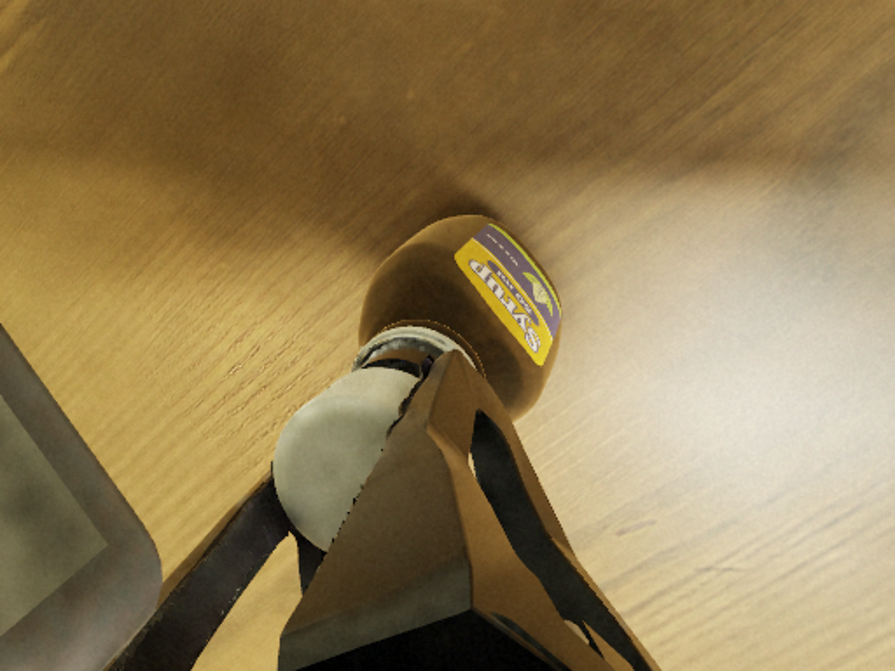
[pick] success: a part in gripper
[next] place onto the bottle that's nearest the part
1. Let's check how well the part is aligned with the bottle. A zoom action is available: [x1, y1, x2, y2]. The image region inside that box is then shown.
[230, 270, 510, 550]
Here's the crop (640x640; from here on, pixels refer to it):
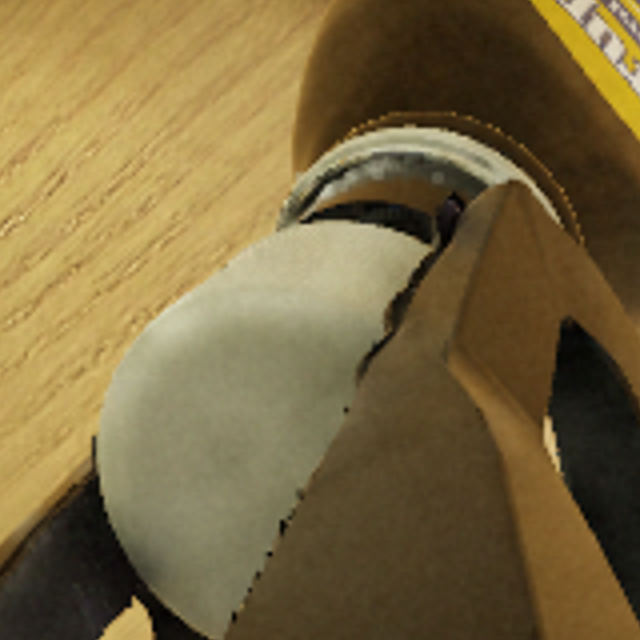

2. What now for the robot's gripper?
Tilt the part's back end 3° to the right and 4° toward the bottom of the picture, pivoting on its leading end. Move the part 4.1 mm to the left and 2.8 mm toward the bottom of the picture. Then guide it straight on.
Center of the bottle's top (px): x=380, y=334
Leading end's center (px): x=355, y=406
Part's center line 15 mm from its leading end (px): x=279, y=481
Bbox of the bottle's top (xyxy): [250, 203, 514, 459]
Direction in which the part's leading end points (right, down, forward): [0.29, -0.23, 0.93]
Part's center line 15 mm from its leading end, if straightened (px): x=291, y=497
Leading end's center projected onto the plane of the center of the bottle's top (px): x=424, y=308
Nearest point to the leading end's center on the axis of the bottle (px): x=306, y=433
